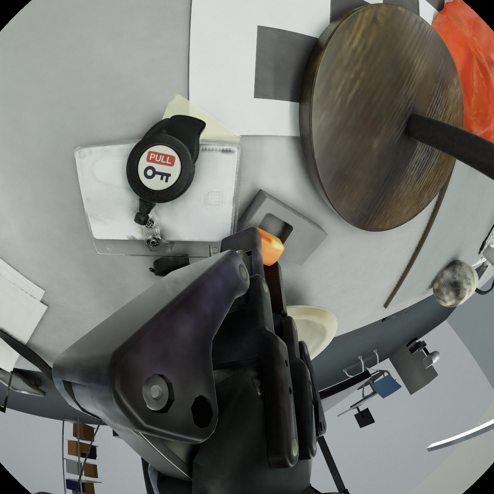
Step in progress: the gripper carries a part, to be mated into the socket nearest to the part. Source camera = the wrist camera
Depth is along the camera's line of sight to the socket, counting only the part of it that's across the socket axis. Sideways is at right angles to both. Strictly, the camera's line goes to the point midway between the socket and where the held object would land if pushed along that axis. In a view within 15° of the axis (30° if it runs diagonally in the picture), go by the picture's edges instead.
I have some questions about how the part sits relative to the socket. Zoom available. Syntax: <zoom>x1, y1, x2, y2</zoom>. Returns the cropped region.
<zoom>230, 190, 330, 290</zoom>
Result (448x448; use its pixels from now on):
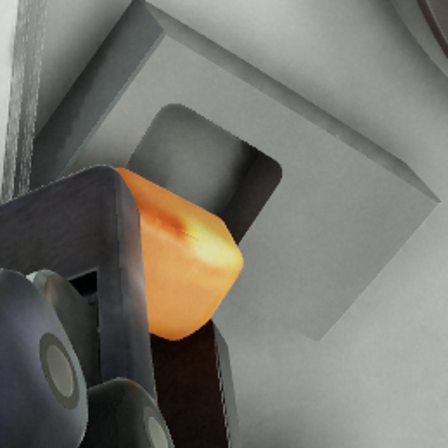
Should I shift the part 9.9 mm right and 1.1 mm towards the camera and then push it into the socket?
Yes. It's already straight, so go ahead.
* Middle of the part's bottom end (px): (139, 231)
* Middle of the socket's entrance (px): (197, 186)
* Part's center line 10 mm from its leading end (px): (163, 275)
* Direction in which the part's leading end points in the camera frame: [-0.25, -0.59, 0.77]
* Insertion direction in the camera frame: [-0.25, -0.59, 0.77]
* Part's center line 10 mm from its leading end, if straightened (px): (163, 275)
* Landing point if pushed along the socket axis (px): (138, 228)
